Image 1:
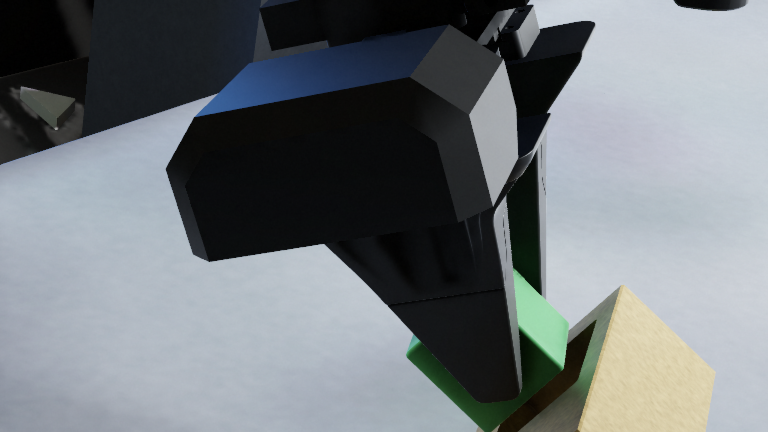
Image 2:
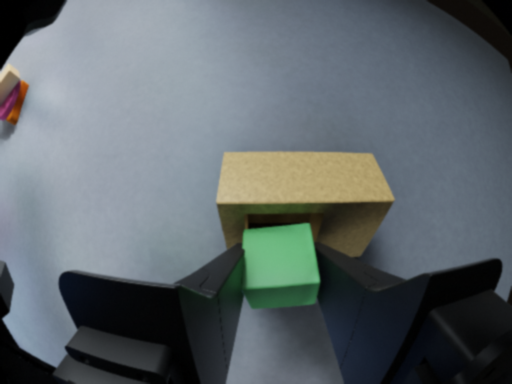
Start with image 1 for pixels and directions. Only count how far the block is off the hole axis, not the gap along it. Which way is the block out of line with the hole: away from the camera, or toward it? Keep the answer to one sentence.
It is out of line away from the camera.
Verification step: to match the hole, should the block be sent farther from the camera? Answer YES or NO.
NO
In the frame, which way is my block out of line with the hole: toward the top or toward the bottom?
bottom
